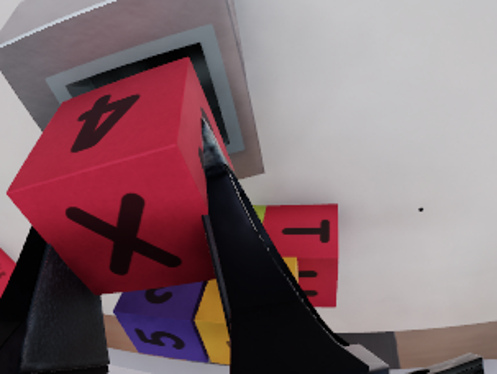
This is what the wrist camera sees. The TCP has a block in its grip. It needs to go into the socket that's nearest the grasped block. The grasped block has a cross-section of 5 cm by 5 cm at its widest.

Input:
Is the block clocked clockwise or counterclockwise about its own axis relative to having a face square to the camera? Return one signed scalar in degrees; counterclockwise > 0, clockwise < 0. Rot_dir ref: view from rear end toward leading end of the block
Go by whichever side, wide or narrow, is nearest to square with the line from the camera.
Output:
35.7
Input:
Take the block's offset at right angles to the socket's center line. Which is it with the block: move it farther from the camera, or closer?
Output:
Move it closer to the camera, 2 mm.
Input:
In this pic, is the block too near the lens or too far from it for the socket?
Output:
Too far
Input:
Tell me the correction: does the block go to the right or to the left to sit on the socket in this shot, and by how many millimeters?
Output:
To the right, 2 millimeters
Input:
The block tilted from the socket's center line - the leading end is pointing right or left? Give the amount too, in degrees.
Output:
right, 9.1 deg
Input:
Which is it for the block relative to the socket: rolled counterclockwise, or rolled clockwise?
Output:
counterclockwise
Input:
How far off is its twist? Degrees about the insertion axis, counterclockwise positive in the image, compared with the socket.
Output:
+5.1
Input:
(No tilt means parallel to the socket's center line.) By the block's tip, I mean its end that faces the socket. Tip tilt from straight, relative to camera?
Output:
8.1° away from the camera.
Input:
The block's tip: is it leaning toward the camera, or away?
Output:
away
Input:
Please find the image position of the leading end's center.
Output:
[150, 136]
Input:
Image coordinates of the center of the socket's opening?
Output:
[153, 116]
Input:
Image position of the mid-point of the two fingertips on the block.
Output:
[132, 145]
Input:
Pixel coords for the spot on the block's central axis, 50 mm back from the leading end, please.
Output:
[125, 239]
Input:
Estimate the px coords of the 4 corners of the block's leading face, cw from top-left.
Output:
[62, 101], [188, 55], [234, 169], [121, 197]
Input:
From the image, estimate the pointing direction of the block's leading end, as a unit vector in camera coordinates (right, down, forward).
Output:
[0.09, -0.61, 0.79]
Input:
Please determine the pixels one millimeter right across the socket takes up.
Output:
2.6
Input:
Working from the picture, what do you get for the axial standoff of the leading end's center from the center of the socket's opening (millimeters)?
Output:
9 mm
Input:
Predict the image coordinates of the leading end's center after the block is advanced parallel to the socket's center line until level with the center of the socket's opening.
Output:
[149, 120]
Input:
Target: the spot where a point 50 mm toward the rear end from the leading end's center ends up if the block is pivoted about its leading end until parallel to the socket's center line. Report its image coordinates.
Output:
[155, 254]
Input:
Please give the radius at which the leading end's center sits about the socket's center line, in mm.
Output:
2 mm
